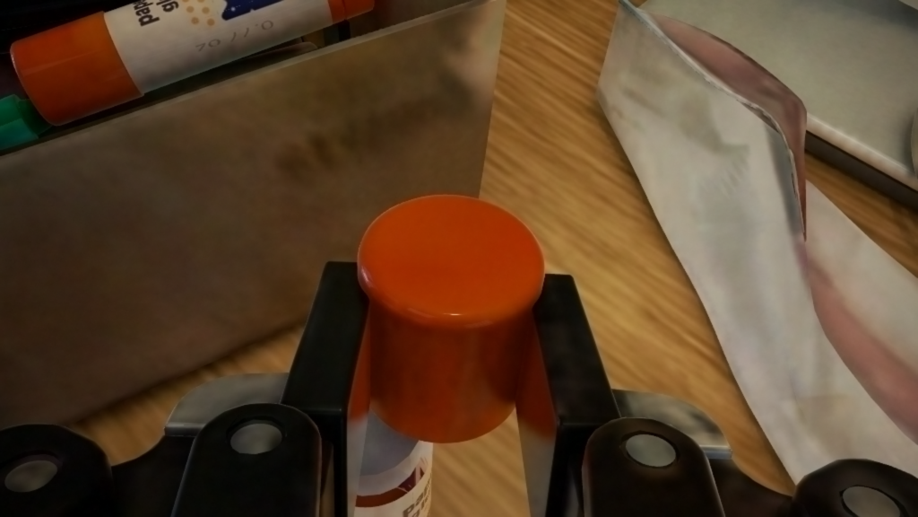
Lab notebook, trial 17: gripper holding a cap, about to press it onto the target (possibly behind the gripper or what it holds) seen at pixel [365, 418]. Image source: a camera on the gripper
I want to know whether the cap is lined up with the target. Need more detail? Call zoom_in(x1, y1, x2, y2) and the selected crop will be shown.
zoom_in(230, 87, 660, 517)
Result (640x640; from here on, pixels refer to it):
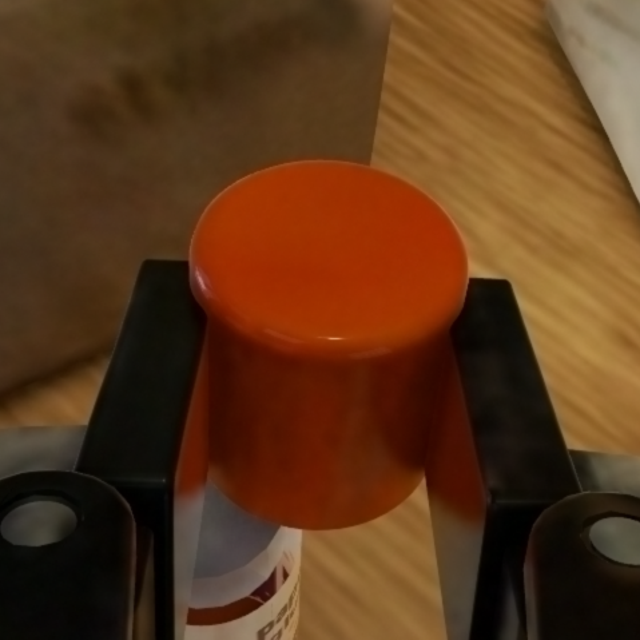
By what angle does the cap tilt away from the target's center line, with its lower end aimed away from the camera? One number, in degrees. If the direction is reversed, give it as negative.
-10
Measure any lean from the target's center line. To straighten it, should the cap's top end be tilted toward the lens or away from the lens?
Toward the lens, 10 degrees.
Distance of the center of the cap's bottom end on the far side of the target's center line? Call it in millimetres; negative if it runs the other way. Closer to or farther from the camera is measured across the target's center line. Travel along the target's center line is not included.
-1.5
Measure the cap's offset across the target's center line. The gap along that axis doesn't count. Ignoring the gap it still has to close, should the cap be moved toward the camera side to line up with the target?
No
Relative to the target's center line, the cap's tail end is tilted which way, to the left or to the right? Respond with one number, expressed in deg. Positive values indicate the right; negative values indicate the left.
2
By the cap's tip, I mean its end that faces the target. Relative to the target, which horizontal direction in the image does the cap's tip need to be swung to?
Right
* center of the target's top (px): (201, 493)
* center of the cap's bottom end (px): (314, 426)
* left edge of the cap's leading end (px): (192, 428)
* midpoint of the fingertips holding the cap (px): (323, 351)
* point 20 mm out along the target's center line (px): (192, 419)
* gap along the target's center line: 20.1 mm
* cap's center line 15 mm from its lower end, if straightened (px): (319, 357)
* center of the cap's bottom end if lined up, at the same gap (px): (192, 419)
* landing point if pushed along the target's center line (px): (309, 500)
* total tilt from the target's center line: 11°
